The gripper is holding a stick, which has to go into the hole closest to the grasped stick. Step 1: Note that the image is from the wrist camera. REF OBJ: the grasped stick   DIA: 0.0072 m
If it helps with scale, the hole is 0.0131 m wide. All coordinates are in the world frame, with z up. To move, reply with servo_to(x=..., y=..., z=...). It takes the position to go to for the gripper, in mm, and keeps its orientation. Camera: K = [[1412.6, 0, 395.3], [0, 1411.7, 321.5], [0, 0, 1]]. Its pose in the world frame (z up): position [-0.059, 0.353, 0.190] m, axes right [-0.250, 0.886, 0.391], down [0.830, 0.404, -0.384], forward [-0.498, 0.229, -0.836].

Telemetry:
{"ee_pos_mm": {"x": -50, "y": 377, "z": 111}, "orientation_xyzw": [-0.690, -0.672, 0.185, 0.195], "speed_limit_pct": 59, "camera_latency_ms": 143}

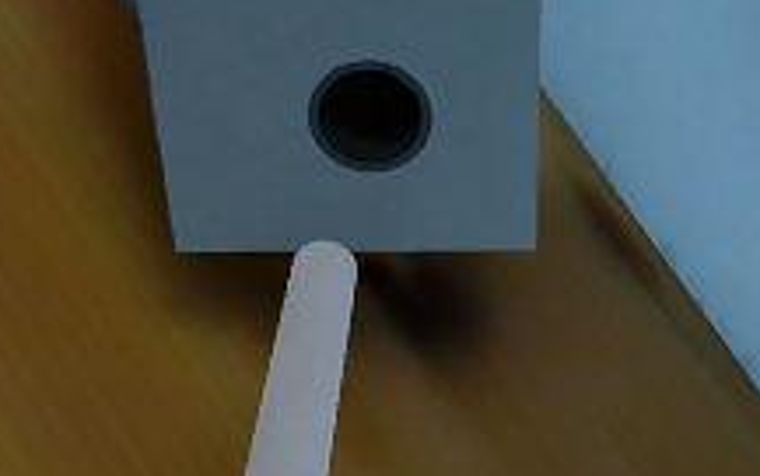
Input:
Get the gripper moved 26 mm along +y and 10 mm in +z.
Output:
servo_to(x=-50, y=403, z=121)

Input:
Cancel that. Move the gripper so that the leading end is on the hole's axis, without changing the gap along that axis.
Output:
servo_to(x=-52, y=378, z=116)

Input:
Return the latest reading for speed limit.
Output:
59%
